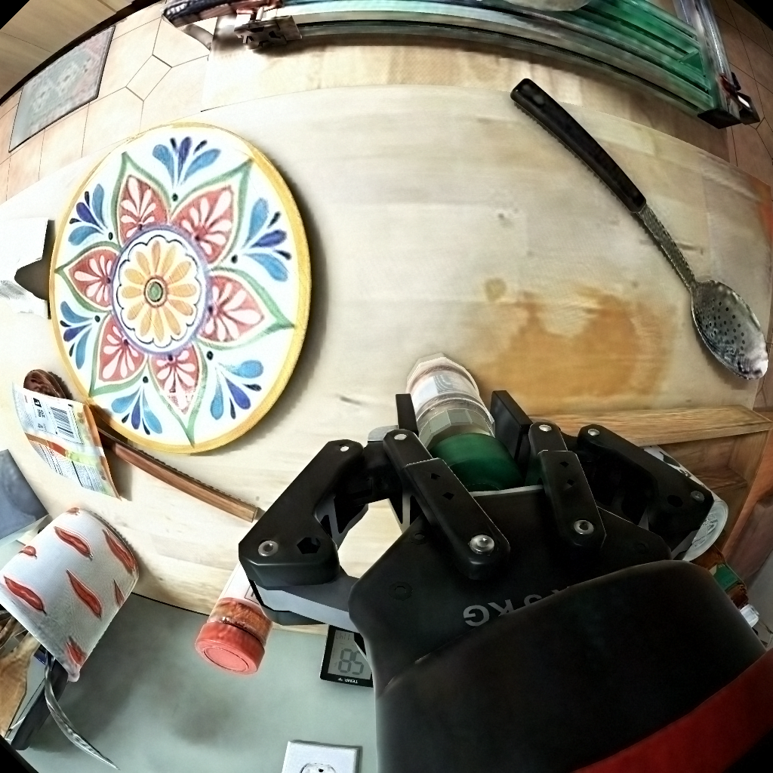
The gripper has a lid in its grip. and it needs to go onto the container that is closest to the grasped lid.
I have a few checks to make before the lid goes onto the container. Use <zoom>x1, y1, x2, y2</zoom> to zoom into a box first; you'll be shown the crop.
<zoom>380, 390, 550, 560</zoom>
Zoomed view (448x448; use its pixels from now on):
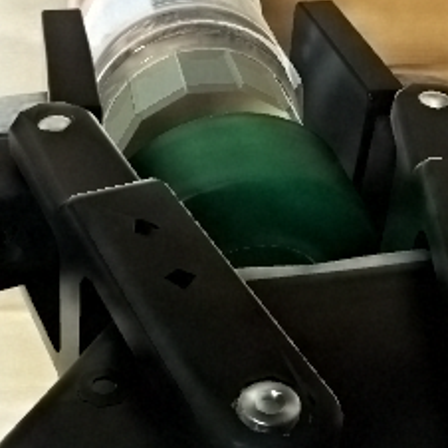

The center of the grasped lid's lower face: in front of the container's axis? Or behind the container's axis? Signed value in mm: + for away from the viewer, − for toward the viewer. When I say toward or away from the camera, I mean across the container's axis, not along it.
+2.2

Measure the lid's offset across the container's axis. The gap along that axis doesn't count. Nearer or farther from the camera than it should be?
farther

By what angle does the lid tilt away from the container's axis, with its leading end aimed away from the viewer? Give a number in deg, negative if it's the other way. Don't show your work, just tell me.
-9

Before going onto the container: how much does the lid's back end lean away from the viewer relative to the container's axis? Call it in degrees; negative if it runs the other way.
+9
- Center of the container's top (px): (212, 179)
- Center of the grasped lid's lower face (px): (223, 218)
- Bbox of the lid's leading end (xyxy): [95, 110, 346, 309]
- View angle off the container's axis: 31°
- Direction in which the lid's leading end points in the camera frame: [-0.01, -0.44, 0.90]
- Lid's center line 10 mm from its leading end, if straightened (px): (234, 254)
